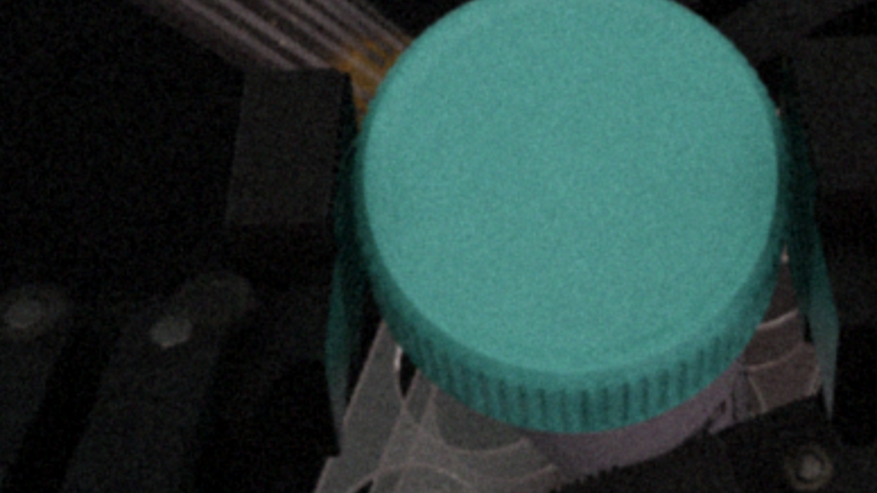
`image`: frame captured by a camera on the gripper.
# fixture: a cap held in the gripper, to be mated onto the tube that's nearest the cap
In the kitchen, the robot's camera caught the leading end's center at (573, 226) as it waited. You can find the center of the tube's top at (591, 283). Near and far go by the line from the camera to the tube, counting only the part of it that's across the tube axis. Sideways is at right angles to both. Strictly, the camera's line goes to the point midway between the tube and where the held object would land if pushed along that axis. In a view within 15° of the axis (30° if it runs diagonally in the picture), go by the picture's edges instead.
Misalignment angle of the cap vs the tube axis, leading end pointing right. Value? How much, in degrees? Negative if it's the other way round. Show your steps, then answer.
Leading end at (573, 226)
10 mm back along its center line: (571, 186)
If it were straight, that would be at (559, 190)
The difference has a component of 12.4 px right
At about 13.13 px/mm, that's 12.4 / 13.13 = 0.9 mm
Its upper end leans asin(0.9 / 10) = 5° that way, so its leading end points left
Answer: -5
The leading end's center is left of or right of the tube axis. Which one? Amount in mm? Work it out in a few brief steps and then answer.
Leading end at (573, 226), tube at (591, 283)
Gap along the axis ≈ 18.7 mm
Pushed straight on, it lands at (594, 282)
Its miss has a component of 3.1 px right
Scale that way ≈ 10.85 px/mm
Offset = 3.1 / 10.85 = 0.3 mm
Answer: right, 0.3 mm
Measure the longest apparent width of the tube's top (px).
305 px
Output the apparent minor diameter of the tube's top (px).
293 px
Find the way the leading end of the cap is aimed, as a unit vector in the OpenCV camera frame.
[0.00, 0.32, 0.95]
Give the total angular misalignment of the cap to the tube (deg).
5°
